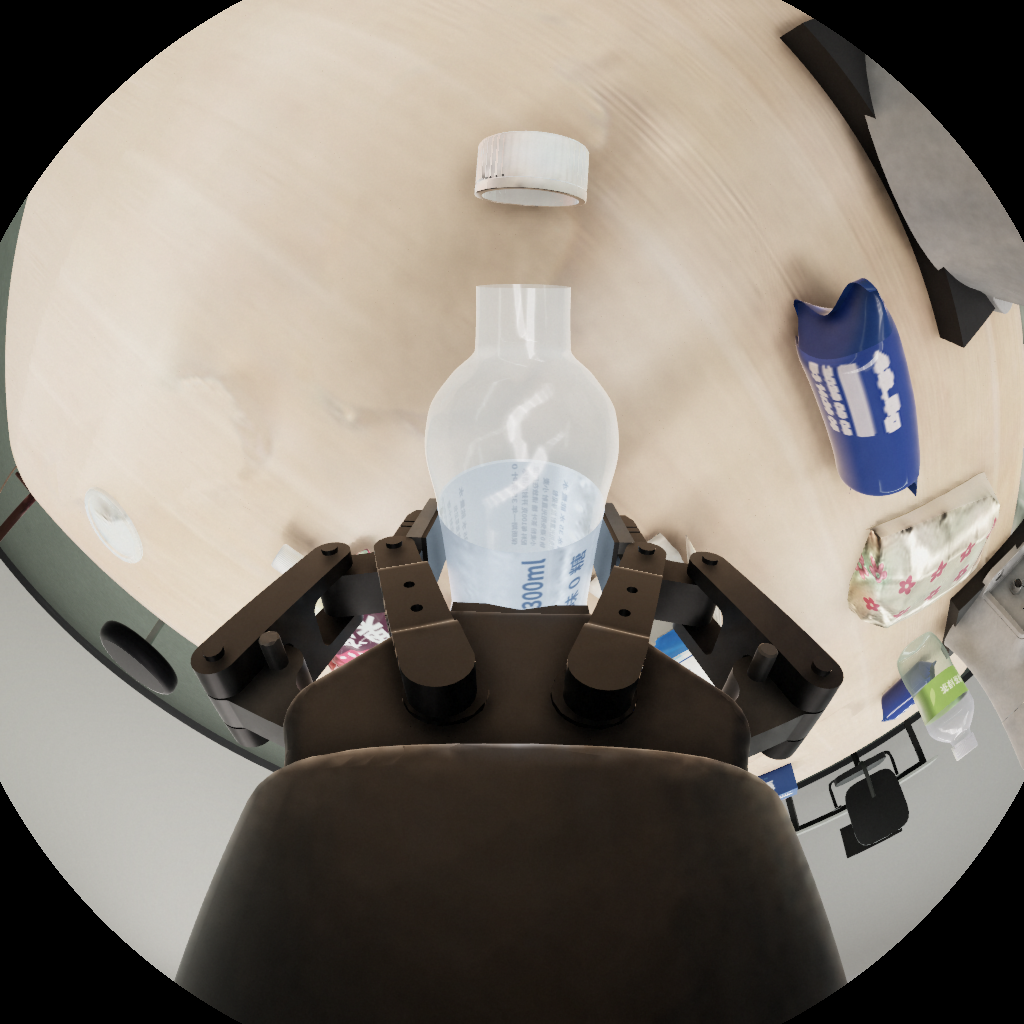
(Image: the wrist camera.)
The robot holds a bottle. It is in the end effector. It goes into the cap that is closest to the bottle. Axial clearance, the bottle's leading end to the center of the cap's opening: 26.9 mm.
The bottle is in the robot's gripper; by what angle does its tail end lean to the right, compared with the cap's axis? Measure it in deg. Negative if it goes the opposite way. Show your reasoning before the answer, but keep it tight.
Leading end at [523, 285]
50 mm back along its center line: [521, 448]
If it were straight, that would be at [512, 448]
The difference has a component of 9.4 px to the right
At about 3.18 px/mm, that's 9.4 / 3.18 = 3.0 mm
Its tail end leans asin(3.0 / 50) = 3° that way, so its leading end points to the left
Final answer: 3
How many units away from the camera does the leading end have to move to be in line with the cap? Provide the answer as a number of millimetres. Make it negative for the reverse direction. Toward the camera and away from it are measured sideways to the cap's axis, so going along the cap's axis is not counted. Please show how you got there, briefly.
Leading end at [523, 285], cap at [530, 198]
Gap along the axis ≈ 26.9 mm
Pushed straight in, it lands at [529, 192]
Its miss has a component of 5.6 px nearer to the camera
Scale that way ≈ 0.62 px/mm
Offset = 5.6 / 0.62 = 9.0 mm
Final answer: 9.0
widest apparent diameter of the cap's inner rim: 97 px
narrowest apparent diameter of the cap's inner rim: 16 px
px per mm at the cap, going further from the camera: 0.6
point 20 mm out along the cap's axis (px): [525, 262]
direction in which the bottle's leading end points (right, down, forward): [0.00, -0.82, -0.57]
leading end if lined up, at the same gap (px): [524, 284]
